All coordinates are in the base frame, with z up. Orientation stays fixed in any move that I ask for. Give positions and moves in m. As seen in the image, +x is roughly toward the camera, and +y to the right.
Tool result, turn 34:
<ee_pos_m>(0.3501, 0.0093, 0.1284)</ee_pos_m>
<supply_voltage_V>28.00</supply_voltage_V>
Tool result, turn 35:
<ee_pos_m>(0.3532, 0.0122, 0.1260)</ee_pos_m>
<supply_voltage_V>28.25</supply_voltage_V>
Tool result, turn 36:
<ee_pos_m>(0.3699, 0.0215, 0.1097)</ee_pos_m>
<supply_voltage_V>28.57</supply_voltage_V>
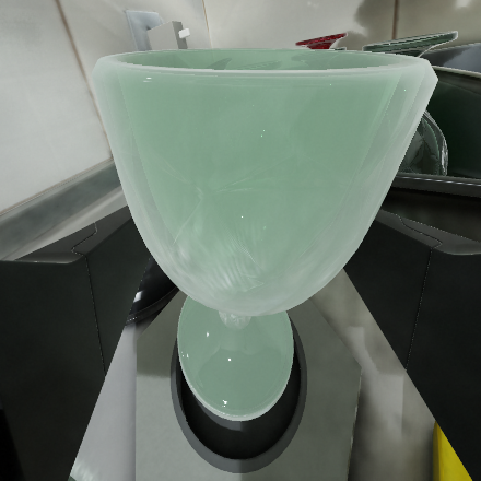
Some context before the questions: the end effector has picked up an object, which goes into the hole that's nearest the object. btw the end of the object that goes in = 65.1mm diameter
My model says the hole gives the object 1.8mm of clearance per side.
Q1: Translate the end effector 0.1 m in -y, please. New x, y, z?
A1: (0.3699, -0.0785, 0.1097)
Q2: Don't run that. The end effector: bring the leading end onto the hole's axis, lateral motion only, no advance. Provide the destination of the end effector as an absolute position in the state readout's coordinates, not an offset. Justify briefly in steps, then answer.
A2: Now at (0.3699, 0.0215, 0.1097)
Move by (0.0068, -0.0010, 0.0000)
x: 0.3699 + 0.0068 = 0.3767
y: 0.0215 - 0.0010 = 0.0205
z: 0.1097 + 0.0000 = 0.1097
Final answer: (0.3767, 0.0205, 0.1097)
